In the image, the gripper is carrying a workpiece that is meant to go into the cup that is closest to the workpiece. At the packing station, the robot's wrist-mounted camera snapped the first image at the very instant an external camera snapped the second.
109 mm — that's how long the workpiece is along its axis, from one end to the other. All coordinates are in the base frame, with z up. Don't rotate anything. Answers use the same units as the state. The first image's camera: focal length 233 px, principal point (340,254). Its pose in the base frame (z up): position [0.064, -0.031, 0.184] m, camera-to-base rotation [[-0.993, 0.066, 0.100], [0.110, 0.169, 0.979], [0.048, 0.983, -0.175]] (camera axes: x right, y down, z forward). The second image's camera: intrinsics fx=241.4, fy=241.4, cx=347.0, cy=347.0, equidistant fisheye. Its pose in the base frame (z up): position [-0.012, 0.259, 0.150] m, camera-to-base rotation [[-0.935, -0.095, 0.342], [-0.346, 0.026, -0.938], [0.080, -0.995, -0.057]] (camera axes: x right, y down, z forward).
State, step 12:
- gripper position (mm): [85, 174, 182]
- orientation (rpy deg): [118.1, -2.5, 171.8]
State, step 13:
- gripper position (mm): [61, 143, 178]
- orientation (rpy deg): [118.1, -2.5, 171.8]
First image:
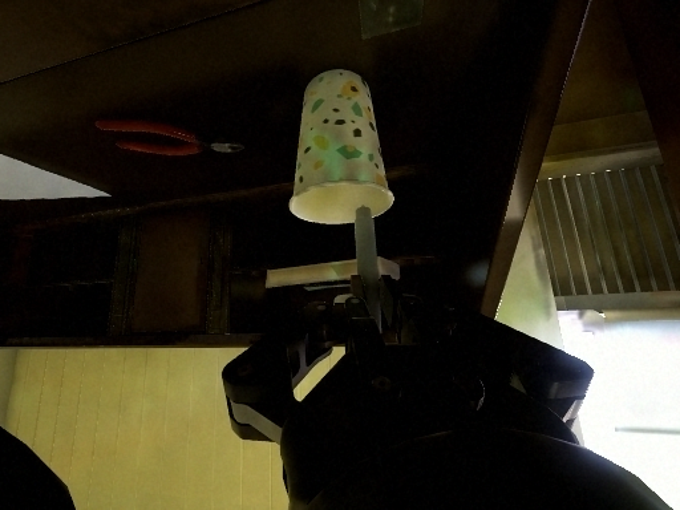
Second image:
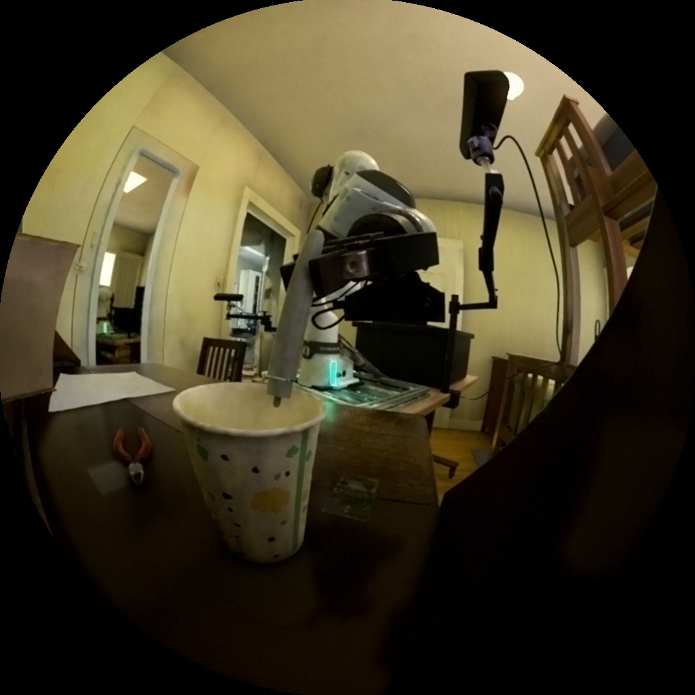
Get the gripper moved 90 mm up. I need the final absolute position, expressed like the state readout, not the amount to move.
[61, 143, 268]
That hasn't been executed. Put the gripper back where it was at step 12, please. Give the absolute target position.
[85, 174, 182]
